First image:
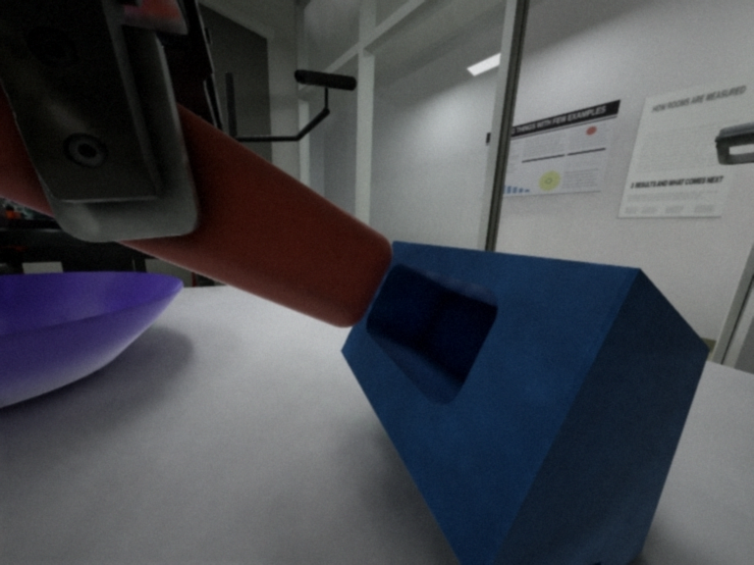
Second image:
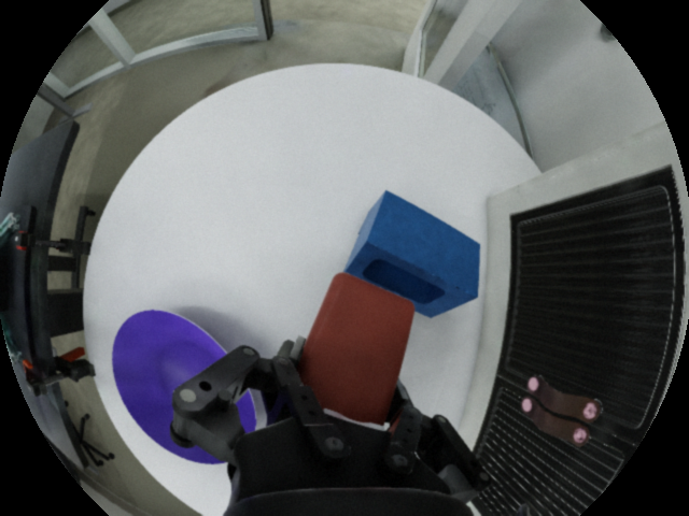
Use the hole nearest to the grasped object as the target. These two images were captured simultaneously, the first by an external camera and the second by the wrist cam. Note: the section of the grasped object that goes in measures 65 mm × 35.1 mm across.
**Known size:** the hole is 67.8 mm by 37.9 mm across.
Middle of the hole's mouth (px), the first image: (412, 315)
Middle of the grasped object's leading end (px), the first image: (353, 278)
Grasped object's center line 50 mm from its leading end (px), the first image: (234, 217)
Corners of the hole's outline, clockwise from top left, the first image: (394, 261), (508, 293), (446, 419), (362, 327)
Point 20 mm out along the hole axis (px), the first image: (369, 297)
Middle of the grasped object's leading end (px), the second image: (372, 292)
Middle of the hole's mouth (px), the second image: (403, 283)
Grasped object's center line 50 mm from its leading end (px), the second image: (351, 354)
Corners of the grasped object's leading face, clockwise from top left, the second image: (341, 268), (414, 300), (397, 311), (333, 284)
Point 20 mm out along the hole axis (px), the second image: (397, 305)
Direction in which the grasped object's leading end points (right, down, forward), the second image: [0.32, -0.78, 0.54]
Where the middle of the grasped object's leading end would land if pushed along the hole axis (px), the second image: (379, 270)
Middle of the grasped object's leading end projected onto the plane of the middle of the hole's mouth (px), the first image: (389, 294)

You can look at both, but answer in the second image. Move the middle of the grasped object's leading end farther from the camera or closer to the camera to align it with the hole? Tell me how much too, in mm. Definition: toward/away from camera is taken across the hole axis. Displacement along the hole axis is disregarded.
Farther, 10.1 mm

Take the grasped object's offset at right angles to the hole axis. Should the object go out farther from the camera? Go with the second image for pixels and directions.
Yes

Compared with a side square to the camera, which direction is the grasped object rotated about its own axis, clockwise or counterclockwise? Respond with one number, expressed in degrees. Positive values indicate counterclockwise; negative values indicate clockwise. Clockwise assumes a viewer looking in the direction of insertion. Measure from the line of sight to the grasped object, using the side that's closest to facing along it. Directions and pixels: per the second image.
-13

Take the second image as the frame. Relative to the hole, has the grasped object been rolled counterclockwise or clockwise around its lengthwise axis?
Counterclockwise

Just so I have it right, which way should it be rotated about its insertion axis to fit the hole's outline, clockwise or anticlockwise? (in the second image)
Clockwise

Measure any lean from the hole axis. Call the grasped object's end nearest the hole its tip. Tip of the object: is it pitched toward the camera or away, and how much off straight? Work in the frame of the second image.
Away, 2°

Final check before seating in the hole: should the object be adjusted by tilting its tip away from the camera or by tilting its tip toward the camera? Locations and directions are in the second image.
It should be adjusted by tilting its tip 2° toward the camera.

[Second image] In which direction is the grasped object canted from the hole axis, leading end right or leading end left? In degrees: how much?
Left, 1°

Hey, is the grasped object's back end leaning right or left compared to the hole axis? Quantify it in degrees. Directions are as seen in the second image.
Right, 1°

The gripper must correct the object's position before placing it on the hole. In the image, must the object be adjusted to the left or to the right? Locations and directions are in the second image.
To the right
